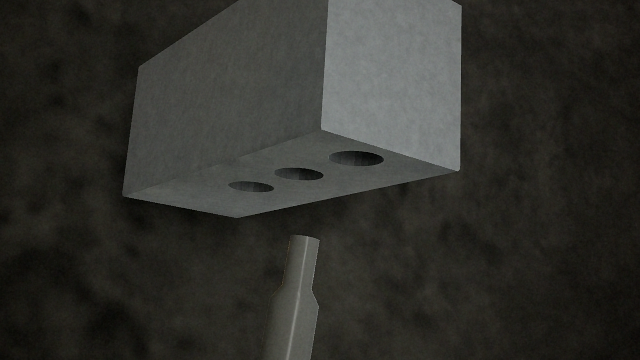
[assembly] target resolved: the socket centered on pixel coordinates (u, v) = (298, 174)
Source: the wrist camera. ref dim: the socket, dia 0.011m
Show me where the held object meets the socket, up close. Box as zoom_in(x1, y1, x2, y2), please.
zoom_in(200, 60, 500, 360)
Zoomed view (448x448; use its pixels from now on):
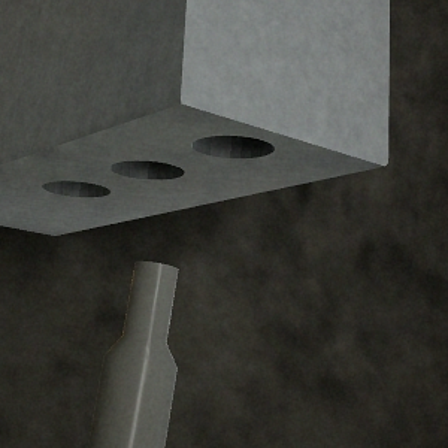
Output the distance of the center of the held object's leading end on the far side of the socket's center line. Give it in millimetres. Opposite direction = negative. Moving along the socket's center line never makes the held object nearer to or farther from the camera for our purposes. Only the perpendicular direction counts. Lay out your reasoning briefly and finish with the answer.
Leading end at x=156, y=265, socket at x=147, y=170
Gap along the axis ≈ 15.3 mm
Pushed straight in, it lands at x=163, y=158
Its miss has a component of 13.6 px nearer to the camera
Scale that way ≈ 1.77 px/mm
Offset = 13.6 / 1.77 = 7.7 mm
Answer: -7.7
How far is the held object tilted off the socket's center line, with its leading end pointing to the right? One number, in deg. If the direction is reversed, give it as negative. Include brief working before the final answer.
Leading end at x=156, y=265
20 mm back along its center line: x=131, y=413
If it were straight, that would be at x=147, y=415
The difference has a component of 15.6 px to the left
At about 7.56 px/mm, that's 15.6 / 7.56 = 2.1 mm
Its back end leans asin(2.1 / 20) = 6° that way, so its leading end points to the right
Answer: 6
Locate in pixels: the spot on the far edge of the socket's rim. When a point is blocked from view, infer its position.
x=146, y=179
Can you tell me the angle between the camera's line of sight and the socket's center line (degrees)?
76
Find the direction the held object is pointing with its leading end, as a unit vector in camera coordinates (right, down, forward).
[0.16, -0.96, 0.22]
